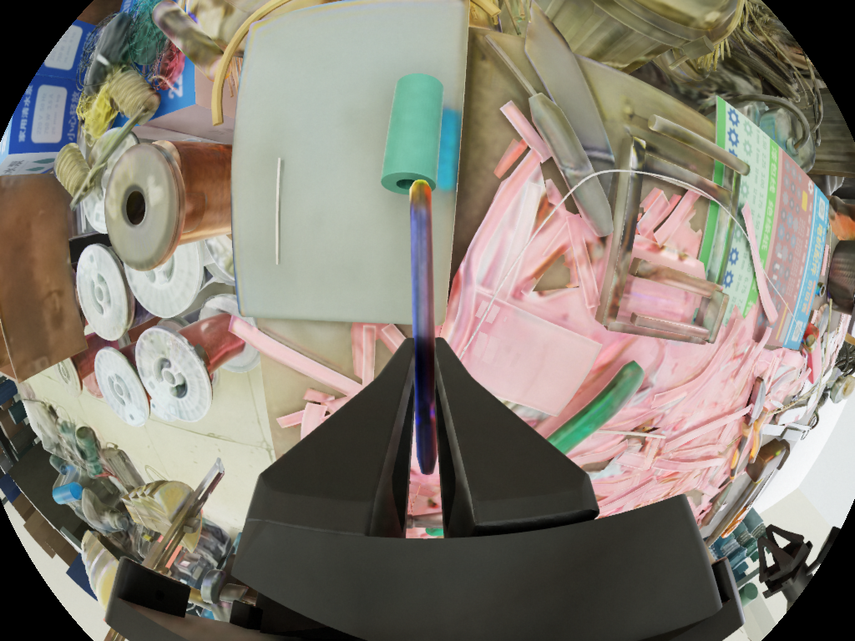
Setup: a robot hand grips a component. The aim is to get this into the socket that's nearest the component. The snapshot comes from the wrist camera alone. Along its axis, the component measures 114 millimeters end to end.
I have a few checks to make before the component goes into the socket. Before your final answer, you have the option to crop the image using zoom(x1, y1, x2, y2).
zoom(370, 140, 490, 260)
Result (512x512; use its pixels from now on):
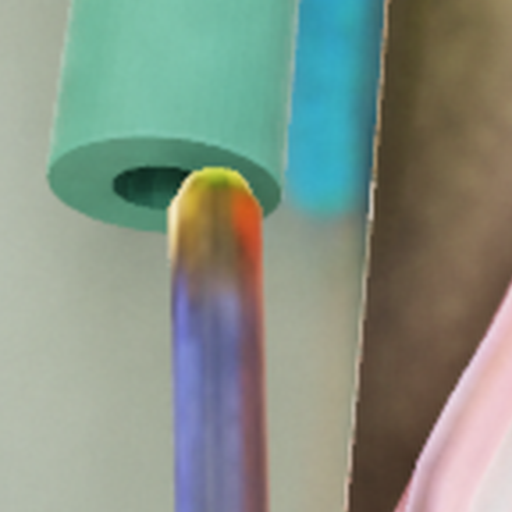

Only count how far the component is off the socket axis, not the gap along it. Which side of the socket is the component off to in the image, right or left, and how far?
Right, 4.6 mm

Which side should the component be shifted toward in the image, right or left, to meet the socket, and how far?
Left, 4.6 mm

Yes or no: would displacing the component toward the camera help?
No

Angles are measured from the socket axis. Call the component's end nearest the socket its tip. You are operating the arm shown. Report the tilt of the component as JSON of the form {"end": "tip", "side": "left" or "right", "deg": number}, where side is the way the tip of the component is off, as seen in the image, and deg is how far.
{"end": "tip", "side": "left", "deg": 6}

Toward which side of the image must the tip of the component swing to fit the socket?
Right

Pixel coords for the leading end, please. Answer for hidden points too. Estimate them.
(214, 180)

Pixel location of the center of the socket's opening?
(164, 188)

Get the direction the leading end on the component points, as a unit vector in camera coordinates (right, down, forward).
[-0.02, -1.00, 0.00]

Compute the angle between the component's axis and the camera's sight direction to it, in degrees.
65

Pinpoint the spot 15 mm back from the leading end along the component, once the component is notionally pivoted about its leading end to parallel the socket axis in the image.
(200, 330)

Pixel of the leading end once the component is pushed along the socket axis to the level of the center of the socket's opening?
(215, 171)
